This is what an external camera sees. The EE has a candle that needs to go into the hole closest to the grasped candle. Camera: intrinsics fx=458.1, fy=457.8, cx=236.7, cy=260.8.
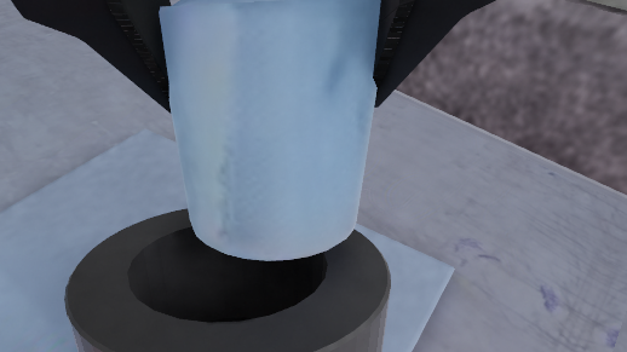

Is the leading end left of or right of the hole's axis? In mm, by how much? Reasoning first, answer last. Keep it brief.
Leading end at (272, 224), hole at (227, 262)
Gap along the axis ≈ 3.7 mm
Pushed straight in, it lands at (272, 240)
Its miss has a component of 46.7 px right
Scale that way ≈ 4.91 px/mm
Offset = 46.7 / 4.91 = 9.5 mm
Final answer: right, 9.5 mm
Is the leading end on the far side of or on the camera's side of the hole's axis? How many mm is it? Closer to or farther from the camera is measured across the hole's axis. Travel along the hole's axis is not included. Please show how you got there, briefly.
Leading end at (272, 224), hole at (227, 262)
Gap along the axis ≈ 3.7 mm
Pushed straight in, it lands at (272, 240)
Its miss has a component of 19.9 px away from the camera
Scale that way ≈ 2.33 px/mm
Offset = 19.9 / 2.33 = 8.5 mm
Final answer: far side, 8.5 mm
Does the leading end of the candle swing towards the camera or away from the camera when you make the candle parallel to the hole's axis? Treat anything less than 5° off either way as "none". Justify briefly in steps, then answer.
If it were straight, the candle would be seen about 65° from end-on
It's seen about 65° from end-on
Its tail end leans 65 - 65 = 0°
Final answer: none
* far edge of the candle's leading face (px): (268, 195)
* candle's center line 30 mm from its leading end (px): (270, 69)
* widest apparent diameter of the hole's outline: 201 px
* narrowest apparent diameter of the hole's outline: 100 px
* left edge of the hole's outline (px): (129, 266)
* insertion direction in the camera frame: [0.05, 0.87, 0.49]
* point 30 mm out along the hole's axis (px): (215, 103)
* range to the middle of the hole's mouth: 9.0 cm
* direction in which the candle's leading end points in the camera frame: [0.05, 0.87, 0.49]
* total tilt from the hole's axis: 0°
